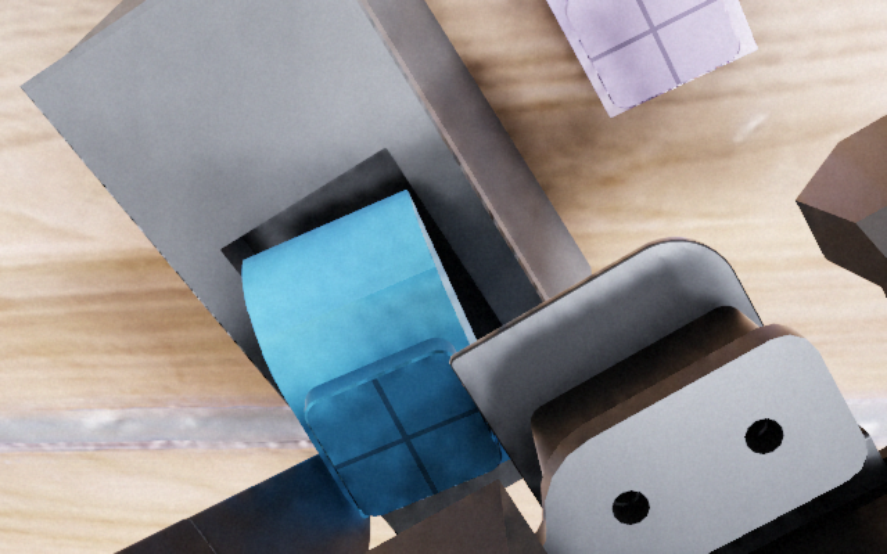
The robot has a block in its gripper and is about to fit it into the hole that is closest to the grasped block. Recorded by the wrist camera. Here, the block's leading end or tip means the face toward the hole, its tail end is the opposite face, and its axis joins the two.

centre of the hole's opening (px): [379, 306]
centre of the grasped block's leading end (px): [380, 331]
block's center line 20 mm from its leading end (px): [385, 390]
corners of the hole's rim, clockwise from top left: [219, 249], [385, 146], [524, 357], [374, 442]
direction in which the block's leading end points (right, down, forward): [-0.12, -0.42, 0.90]
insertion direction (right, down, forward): [-0.11, -0.42, 0.90]
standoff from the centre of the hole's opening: 5 mm
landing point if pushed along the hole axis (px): [379, 320]

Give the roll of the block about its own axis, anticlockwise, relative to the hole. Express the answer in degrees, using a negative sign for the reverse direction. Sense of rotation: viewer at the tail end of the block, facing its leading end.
-8

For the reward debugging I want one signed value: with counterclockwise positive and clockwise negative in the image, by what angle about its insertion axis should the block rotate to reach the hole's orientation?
8°

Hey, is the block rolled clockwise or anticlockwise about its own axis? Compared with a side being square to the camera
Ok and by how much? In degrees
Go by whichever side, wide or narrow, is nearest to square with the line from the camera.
anticlockwise, 19 degrees

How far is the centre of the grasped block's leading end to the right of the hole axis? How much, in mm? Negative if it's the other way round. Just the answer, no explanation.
0

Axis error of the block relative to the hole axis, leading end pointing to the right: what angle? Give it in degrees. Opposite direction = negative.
0

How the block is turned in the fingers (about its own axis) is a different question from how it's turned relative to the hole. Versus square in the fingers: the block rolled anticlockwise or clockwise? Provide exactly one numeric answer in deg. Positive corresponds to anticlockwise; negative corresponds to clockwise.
-8

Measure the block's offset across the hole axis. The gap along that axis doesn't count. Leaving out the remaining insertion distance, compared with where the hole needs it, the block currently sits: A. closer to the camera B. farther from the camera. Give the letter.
B

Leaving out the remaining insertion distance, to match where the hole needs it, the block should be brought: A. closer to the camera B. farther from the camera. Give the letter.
A
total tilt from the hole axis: 1 degree
